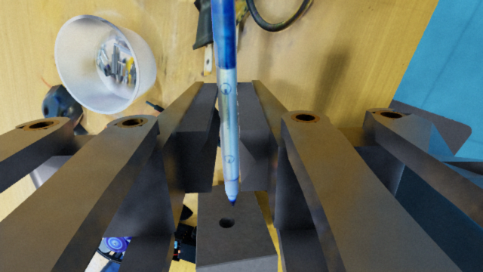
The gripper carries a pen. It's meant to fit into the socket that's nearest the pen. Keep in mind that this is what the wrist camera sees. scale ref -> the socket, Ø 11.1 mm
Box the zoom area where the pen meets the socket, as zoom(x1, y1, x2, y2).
zoom(180, 150, 280, 250)
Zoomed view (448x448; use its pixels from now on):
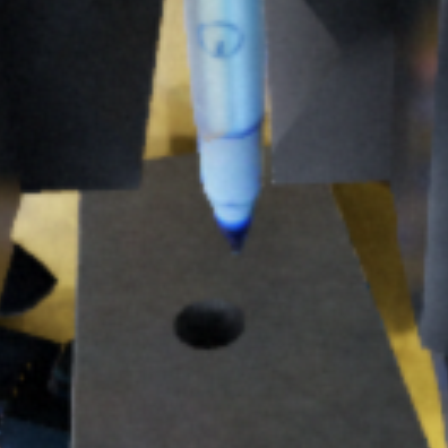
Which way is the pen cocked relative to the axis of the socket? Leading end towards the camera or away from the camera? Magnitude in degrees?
14° away
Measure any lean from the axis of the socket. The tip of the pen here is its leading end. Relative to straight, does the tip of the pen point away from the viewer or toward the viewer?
away
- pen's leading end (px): [237, 252]
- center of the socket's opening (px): [209, 323]
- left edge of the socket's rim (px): [173, 326]
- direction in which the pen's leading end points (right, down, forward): [0.01, 0.84, 0.55]
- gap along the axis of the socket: 12 mm
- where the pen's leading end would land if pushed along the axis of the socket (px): [240, 317]
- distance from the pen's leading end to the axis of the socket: 5 mm
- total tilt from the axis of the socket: 14°
